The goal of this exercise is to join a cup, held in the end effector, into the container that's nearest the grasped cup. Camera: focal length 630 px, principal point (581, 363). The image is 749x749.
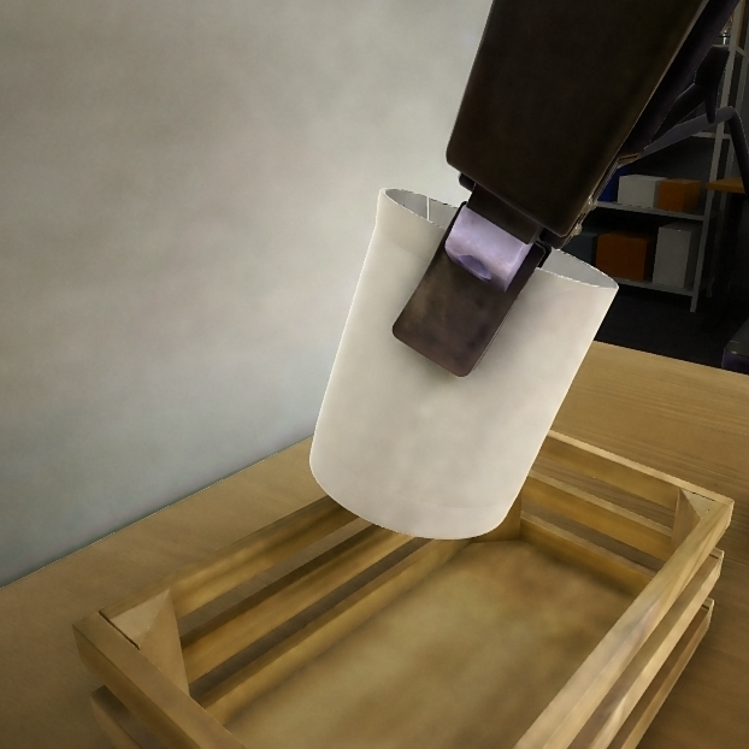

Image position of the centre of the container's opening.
(470, 549)
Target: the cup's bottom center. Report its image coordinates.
(413, 477)
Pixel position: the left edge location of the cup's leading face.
(310, 451)
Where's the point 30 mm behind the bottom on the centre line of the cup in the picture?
(444, 395)
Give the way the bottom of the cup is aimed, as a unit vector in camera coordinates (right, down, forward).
[-0.39, 0.89, 0.24]
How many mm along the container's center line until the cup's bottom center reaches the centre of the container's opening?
10.9 mm
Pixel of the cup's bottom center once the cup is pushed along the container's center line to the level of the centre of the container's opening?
(414, 506)
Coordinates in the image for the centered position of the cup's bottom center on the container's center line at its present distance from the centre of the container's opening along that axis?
(471, 518)
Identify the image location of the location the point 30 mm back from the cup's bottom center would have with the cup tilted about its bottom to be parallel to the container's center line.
(412, 392)
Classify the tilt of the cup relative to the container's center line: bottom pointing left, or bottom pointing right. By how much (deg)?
Left, 19°
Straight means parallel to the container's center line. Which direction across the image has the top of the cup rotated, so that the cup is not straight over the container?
Right
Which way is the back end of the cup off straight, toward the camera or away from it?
Away from the camera, by 2°.
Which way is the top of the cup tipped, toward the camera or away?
away
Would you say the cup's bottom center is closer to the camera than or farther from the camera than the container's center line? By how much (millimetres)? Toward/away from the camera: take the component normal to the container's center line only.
Farther, 24.0 mm
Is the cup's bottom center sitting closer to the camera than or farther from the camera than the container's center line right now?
Farther
